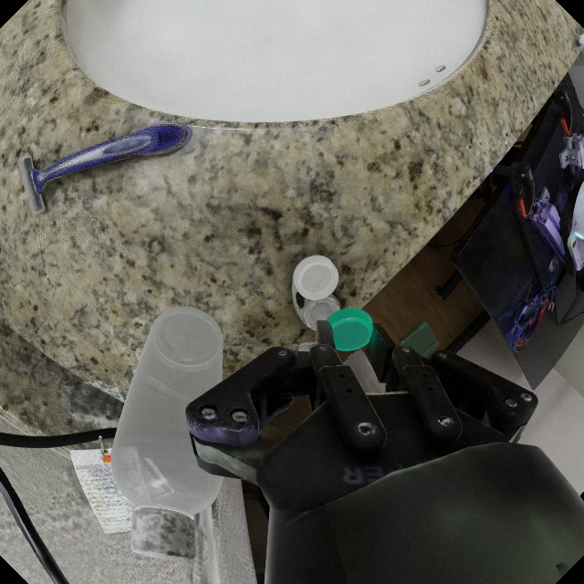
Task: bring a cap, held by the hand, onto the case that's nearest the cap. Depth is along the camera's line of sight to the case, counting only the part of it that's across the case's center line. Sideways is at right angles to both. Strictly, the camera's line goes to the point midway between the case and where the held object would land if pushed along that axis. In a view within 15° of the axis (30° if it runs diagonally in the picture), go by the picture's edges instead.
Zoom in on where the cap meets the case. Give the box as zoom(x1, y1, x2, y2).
zoom(280, 230, 410, 360)
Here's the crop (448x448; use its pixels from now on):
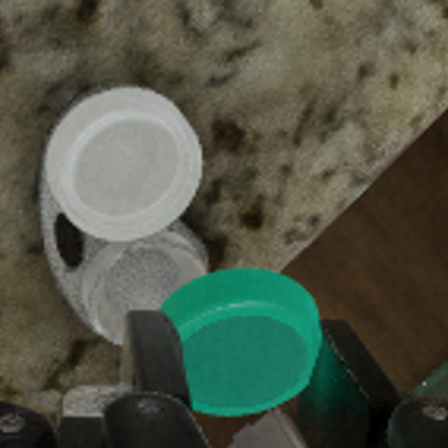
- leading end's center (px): (235, 330)
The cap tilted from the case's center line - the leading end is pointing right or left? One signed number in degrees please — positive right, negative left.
+17
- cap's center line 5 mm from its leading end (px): (238, 349)
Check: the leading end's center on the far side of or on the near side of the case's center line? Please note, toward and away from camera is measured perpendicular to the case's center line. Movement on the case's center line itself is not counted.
near side
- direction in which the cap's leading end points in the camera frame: [0.04, -0.62, 0.79]
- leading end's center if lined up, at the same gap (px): (203, 392)
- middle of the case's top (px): (149, 295)
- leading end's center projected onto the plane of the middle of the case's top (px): (174, 239)
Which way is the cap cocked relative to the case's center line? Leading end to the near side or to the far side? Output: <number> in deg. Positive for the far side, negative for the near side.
-1
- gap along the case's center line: 34.3 mm
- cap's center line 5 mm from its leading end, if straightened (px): (245, 345)
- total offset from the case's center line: 14.6 mm
